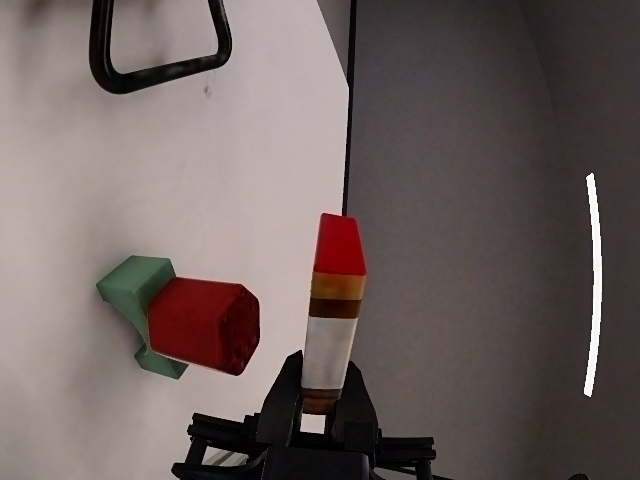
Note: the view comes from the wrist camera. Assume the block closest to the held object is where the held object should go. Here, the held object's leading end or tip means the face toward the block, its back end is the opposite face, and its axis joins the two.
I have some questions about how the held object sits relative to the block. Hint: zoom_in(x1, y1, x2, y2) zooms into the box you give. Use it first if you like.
zoom_in(100, 150, 400, 450)
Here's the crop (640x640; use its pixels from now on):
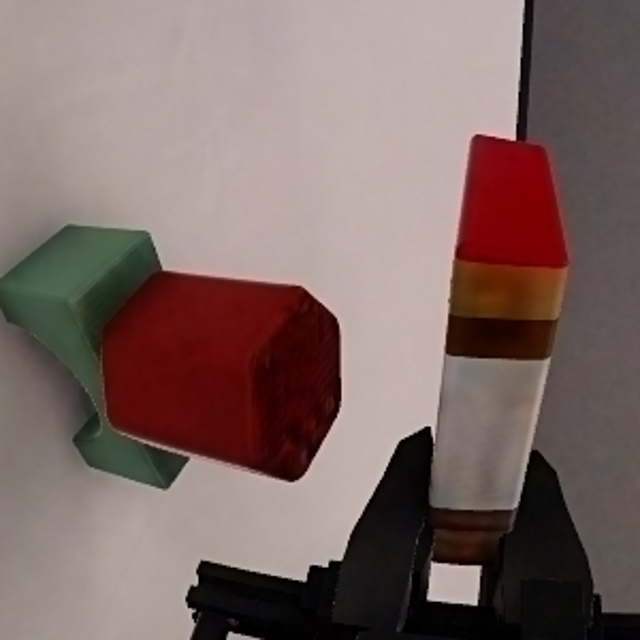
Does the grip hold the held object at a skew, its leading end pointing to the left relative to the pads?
yes
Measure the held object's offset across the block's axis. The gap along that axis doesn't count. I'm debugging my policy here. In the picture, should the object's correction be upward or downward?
Downward
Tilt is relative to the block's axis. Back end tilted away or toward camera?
away
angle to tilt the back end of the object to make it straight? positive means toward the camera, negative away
+16°
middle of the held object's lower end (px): (443, 352)
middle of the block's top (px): (304, 385)
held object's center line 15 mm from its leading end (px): (519, 360)
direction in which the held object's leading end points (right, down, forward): [-0.99, -0.11, 0.00]
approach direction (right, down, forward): [-0.96, -0.03, 0.27]
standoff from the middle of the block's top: 30.0 mm
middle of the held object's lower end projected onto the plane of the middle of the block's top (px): (308, 336)
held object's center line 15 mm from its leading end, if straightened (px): (518, 359)
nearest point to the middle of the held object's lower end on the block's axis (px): (439, 405)
